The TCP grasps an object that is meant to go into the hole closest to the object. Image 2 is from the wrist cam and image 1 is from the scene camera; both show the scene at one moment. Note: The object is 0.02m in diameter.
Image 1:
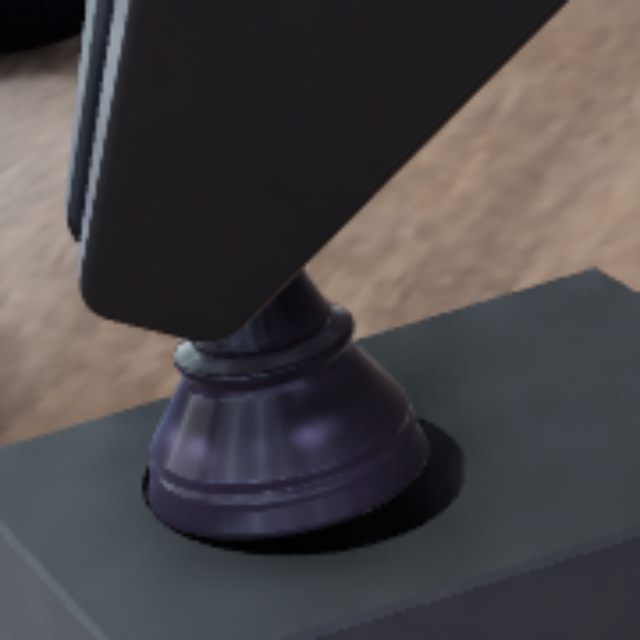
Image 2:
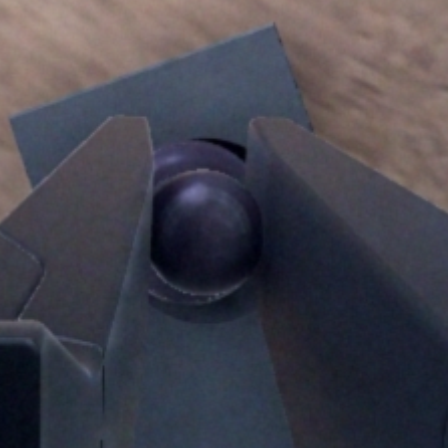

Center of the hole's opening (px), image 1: (301, 474)
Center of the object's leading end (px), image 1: (285, 474)
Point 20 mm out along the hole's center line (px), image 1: (297, 226)
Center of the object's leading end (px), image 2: (189, 220)
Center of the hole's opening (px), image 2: (205, 230)
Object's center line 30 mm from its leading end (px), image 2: (206, 234)
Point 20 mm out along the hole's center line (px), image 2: (204, 262)
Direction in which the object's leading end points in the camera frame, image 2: [-0.03, 0.20, 0.98]
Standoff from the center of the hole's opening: 0.13 cm
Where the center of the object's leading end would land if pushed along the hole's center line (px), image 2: (189, 219)
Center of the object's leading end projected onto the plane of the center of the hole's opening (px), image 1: (286, 490)

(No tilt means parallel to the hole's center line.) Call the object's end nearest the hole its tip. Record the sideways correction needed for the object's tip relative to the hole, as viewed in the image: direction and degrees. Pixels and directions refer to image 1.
Left, 7.2°

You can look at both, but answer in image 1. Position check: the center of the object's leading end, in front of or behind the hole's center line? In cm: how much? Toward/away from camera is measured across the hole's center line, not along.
In front, 0.22 cm

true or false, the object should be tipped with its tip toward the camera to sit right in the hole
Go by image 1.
false

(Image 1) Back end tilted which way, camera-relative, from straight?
Away from the camera.
